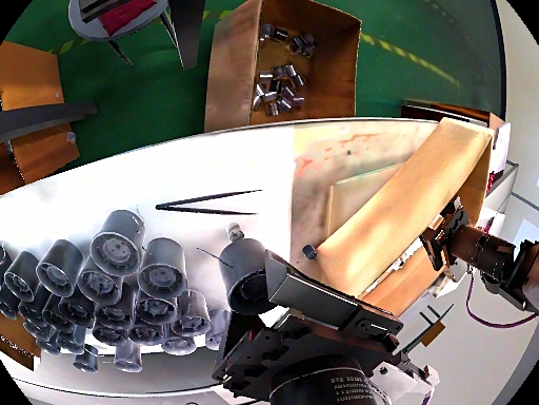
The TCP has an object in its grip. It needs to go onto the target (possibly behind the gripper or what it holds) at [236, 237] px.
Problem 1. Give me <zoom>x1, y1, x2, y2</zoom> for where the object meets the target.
<zoom>160, 190, 280, 310</zoom>
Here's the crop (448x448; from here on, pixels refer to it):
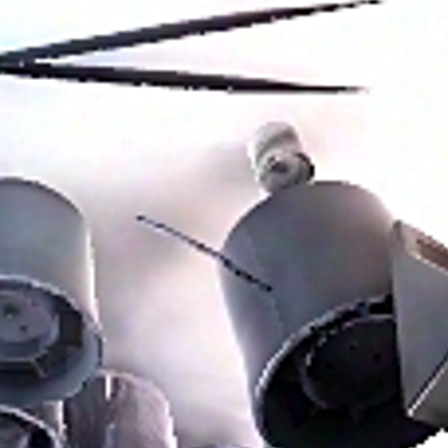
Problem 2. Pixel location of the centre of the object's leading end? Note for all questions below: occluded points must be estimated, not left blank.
(311, 262)
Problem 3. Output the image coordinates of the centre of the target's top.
(287, 176)
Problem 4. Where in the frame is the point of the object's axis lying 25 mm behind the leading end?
(341, 320)
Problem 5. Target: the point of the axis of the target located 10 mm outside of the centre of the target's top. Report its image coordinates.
(294, 195)
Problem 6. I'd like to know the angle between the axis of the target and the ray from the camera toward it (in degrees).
37
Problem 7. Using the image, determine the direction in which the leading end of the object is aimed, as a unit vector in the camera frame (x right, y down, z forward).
[-0.38, -0.36, 0.85]
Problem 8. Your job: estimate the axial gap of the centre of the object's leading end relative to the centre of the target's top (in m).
0.040
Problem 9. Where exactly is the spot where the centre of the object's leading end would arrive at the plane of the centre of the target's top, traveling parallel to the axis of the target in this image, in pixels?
(280, 179)
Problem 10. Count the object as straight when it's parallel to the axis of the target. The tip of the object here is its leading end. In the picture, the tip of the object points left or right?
left
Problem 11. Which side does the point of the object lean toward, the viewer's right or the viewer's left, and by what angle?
The viewer's left, 3°
